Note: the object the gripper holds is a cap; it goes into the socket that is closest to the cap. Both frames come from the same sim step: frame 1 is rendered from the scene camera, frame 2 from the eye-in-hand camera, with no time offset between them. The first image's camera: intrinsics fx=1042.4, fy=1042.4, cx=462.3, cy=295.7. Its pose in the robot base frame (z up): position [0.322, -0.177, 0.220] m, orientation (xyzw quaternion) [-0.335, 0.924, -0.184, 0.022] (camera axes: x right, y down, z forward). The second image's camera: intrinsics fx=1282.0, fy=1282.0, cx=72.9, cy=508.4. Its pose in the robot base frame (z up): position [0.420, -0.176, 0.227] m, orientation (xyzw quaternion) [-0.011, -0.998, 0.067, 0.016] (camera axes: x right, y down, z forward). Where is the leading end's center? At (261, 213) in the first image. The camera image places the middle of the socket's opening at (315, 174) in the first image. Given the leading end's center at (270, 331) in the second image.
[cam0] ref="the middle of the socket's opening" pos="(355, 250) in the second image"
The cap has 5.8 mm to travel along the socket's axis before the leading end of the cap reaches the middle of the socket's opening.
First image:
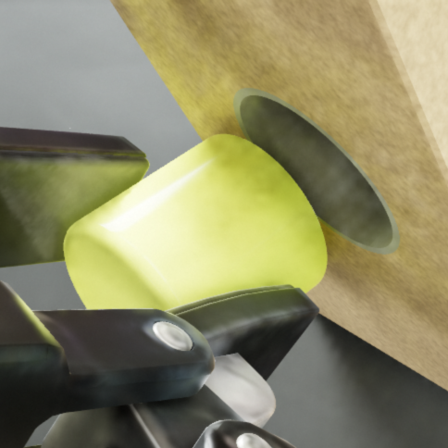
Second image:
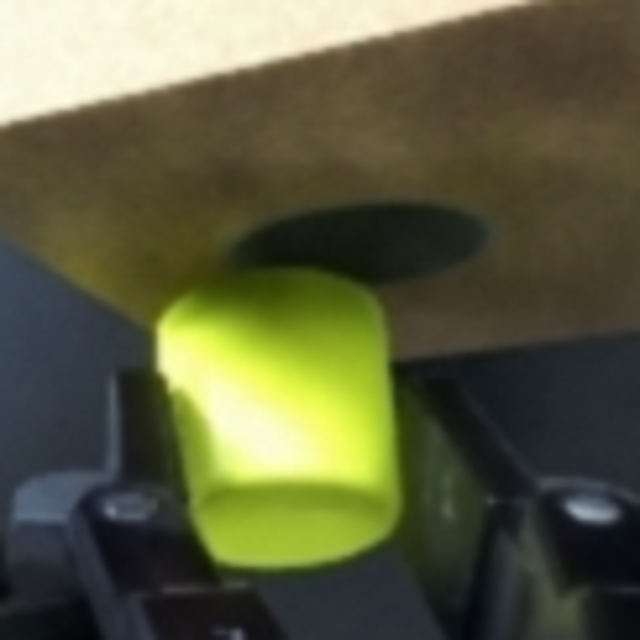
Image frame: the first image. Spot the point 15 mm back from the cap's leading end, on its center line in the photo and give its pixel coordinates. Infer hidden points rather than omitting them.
(195, 260)
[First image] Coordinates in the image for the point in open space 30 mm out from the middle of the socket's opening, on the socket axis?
(178, 310)
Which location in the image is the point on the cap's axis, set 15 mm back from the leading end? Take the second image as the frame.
(276, 427)
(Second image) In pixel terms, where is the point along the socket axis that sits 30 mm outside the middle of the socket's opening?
(369, 485)
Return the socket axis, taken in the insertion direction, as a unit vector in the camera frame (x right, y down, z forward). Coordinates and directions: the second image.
[-0.02, -0.99, 0.13]
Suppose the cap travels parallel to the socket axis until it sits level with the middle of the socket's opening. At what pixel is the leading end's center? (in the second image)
(268, 290)
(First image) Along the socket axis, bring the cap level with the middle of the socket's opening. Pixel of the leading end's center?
(284, 190)
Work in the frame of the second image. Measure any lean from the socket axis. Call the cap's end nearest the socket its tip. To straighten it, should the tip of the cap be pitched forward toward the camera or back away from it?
The tip should be pitched forward toward the camera.
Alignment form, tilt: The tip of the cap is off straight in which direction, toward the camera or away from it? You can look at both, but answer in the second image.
The tip is off straight by 17° away from the camera.
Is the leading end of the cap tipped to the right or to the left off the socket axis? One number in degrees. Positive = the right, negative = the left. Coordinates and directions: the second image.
-1
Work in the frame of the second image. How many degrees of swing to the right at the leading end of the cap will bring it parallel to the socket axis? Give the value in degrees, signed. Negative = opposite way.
1
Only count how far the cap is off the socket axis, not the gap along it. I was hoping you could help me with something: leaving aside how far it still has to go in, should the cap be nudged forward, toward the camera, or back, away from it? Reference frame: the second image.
forward
